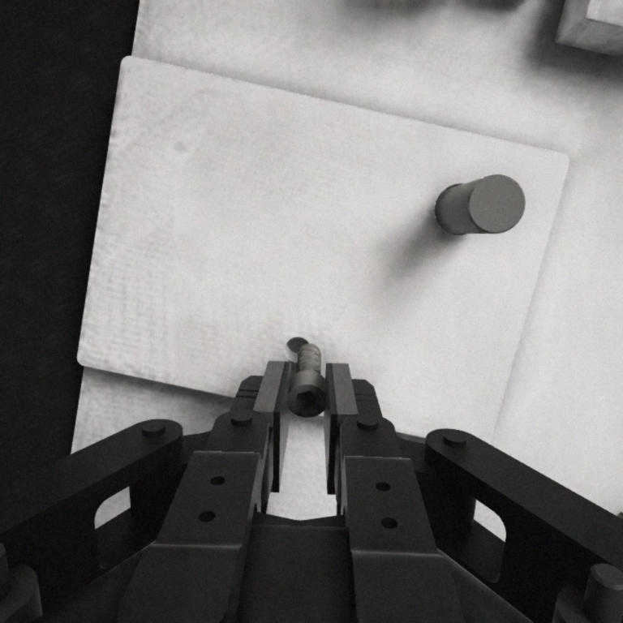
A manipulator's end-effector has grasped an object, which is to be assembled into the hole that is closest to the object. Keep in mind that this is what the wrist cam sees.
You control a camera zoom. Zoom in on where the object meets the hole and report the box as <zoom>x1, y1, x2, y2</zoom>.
<zoom>260, 320, 360, 420</zoom>
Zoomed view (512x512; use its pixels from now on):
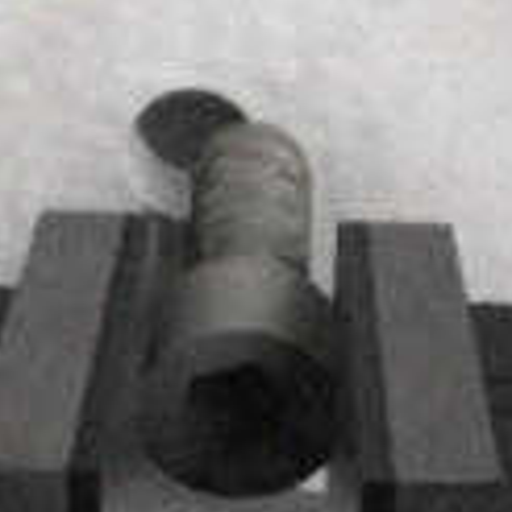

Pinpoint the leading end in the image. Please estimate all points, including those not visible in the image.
(252, 172)

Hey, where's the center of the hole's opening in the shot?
(190, 155)

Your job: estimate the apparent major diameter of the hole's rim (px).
132 px

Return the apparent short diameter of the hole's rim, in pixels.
127 px

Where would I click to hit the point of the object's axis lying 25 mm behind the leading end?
(240, 388)

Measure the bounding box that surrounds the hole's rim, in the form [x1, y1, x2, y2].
[125, 90, 256, 218]

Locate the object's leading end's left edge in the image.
(193, 171)

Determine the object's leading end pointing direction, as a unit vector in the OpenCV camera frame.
[0.03, -0.44, 0.90]

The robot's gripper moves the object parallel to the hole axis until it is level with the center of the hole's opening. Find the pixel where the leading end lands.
(253, 162)

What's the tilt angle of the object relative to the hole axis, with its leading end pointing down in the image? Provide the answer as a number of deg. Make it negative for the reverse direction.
-17

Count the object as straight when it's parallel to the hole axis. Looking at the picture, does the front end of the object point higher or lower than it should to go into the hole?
higher

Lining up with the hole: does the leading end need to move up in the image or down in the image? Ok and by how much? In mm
Up, 0.5 mm
